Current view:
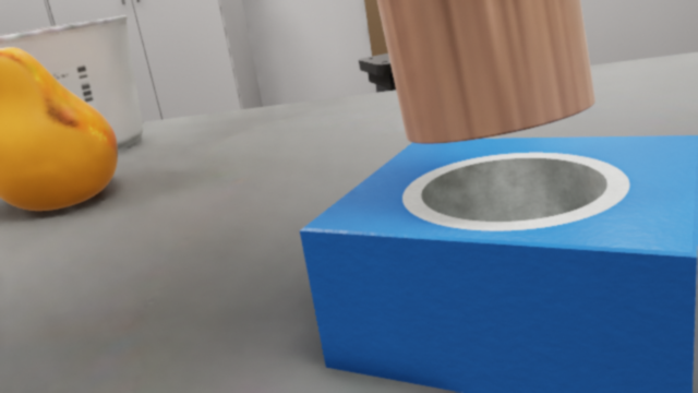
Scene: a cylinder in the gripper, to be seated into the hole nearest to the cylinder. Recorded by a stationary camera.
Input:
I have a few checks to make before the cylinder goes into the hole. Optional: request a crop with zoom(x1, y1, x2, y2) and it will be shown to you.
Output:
zoom(350, 0, 690, 340)
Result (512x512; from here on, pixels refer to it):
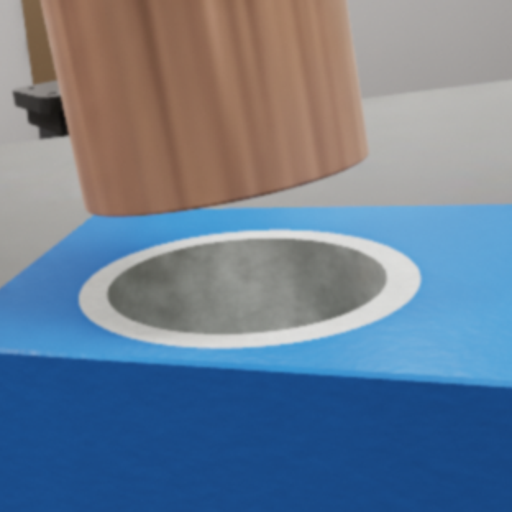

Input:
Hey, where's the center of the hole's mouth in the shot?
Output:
[241, 280]

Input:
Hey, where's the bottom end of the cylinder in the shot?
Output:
[221, 180]

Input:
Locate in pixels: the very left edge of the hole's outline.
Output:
[107, 290]

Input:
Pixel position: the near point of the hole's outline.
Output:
[246, 333]

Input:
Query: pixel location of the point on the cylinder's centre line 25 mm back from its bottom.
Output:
[192, 20]

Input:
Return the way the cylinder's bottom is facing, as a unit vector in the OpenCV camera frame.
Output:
[0.23, 0.95, 0.22]

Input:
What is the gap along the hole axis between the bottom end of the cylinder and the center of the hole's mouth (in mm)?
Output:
18 mm

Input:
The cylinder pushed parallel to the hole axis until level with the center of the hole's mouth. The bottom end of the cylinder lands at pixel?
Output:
[230, 289]

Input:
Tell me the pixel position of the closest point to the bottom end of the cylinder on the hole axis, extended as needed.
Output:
[234, 173]

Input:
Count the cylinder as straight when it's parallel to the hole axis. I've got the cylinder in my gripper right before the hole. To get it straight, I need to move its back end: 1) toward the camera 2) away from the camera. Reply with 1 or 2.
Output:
1

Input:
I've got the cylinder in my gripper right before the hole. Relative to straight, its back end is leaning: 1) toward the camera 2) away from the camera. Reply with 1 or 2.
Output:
2

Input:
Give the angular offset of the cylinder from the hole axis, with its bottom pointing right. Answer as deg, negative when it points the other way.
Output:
+6

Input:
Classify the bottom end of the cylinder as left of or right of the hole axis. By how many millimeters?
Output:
Left, 2 mm

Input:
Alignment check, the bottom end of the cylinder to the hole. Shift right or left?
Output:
Right

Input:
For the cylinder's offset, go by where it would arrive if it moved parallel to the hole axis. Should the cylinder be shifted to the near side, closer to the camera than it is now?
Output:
No
